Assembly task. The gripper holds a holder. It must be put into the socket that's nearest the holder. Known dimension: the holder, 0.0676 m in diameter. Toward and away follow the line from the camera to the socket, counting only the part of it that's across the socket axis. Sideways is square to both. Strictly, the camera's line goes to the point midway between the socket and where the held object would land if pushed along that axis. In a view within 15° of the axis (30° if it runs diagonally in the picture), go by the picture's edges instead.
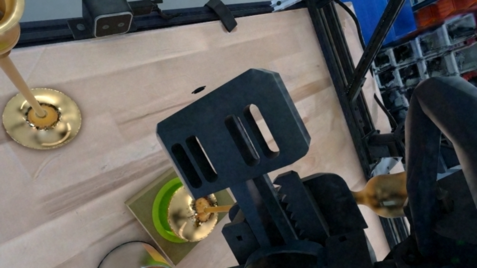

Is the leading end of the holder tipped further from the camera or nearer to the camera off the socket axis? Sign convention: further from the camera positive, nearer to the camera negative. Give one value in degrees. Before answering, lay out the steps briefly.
Leading end at (193, 211)
50 mm back along its center line: (216, 209)
If it were straight, that would be at (212, 218)
The difference has a component of 1.5 px further from the camera
At about 0.83 px/mm, that's 1.5 / 0.83 = 1.8 mm
Its back end leans asin(1.8 / 50) = 2° that way, so its leading end points nearer to the camera
So: -2
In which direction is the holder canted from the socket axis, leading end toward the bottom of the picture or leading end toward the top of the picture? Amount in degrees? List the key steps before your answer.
Leading end at (193, 211)
50 mm back along its center line: (216, 209)
If it were straight, that would be at (212, 218)
The difference has a component of 10.4 px toward the top of the picture
At about 1.0 px/mm, that's 10.4 / 1.0 = 10.4 mm
Its back end leans asin(10.4 / 50) = 12° that way, so its leading end points toward the bottom of the picture
So: Down, 12°
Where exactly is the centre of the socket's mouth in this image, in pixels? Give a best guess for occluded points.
(185, 208)
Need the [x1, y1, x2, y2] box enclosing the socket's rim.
[158, 181, 209, 236]
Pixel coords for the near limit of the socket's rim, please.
(161, 198)
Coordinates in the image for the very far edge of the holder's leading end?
(215, 220)
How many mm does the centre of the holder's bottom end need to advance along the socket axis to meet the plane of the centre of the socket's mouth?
Hard to tell from this far: roughly 17 to 52 mm. A closer look would settle it.
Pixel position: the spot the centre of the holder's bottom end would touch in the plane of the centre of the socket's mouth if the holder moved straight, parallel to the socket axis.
(186, 208)
